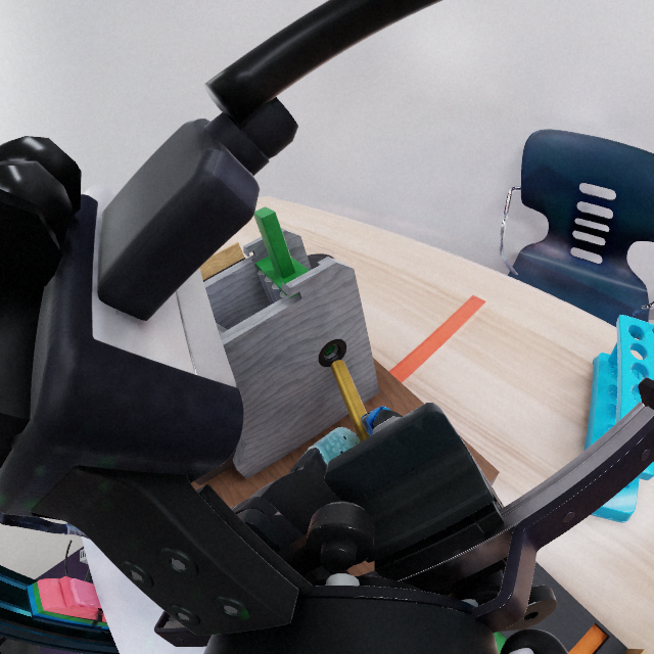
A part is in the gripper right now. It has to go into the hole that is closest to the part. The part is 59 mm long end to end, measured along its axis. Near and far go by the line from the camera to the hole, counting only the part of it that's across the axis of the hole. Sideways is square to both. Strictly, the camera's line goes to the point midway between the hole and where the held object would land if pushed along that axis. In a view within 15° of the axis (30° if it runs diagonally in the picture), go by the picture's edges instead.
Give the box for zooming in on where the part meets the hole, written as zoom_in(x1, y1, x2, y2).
zoom_in(280, 310, 390, 420)
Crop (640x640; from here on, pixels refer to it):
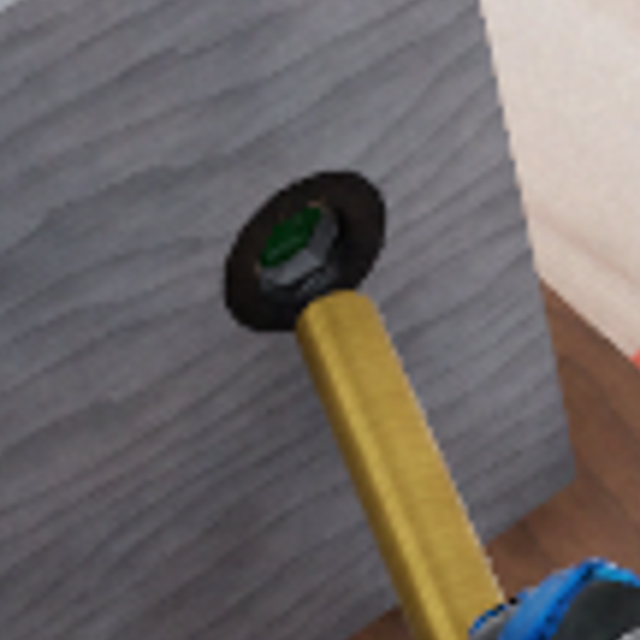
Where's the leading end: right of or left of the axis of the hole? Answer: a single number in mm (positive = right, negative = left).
-2.3
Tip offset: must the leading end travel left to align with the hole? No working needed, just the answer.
no
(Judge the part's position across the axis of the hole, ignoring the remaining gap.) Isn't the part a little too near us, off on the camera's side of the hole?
No
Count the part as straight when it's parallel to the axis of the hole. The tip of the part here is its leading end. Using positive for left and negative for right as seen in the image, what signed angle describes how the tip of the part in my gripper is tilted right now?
-15°
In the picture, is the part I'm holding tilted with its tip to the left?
No
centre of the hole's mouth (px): [305, 252]
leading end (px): [334, 319]
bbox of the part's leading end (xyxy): [292, 287, 375, 350]
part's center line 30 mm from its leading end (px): [439, 572]
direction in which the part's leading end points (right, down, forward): [-0.27, -0.62, 0.74]
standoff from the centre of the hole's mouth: 5.6 mm
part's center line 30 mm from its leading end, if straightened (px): [524, 526]
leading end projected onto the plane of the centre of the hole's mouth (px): [302, 285]
